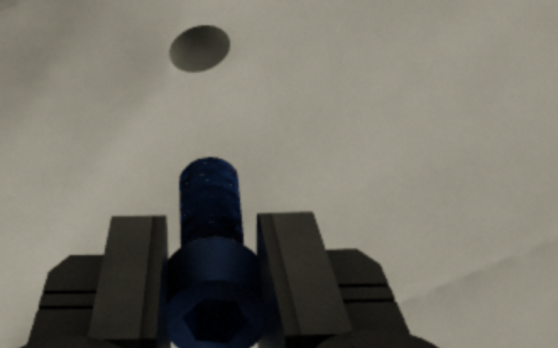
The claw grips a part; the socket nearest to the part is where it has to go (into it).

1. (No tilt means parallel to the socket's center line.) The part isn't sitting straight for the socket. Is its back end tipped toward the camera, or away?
Toward

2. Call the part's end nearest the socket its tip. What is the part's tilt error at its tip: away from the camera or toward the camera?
The tip is off by 15° away from the camera.

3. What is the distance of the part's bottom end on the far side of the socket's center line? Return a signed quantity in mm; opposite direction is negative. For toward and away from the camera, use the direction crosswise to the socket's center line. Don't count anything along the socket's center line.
4.1

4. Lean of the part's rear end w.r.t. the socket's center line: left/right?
Left

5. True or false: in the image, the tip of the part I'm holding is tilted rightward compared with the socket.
True

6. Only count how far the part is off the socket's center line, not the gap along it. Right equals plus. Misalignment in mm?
-4.7 mm

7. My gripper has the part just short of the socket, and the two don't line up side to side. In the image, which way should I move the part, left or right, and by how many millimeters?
Right, 4.7 mm

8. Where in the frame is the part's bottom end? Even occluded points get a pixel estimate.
(208, 179)

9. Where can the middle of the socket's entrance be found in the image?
(199, 49)

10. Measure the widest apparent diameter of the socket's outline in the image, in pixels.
60 px

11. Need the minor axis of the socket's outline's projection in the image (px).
43 px

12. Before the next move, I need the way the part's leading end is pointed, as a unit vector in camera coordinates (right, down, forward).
[0.00, -0.51, 0.86]

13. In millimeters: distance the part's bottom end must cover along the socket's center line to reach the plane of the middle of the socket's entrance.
20.6 mm

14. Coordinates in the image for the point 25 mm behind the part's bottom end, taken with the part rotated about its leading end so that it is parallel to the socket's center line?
(256, 325)

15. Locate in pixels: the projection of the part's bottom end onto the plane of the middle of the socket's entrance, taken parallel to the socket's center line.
(176, 78)
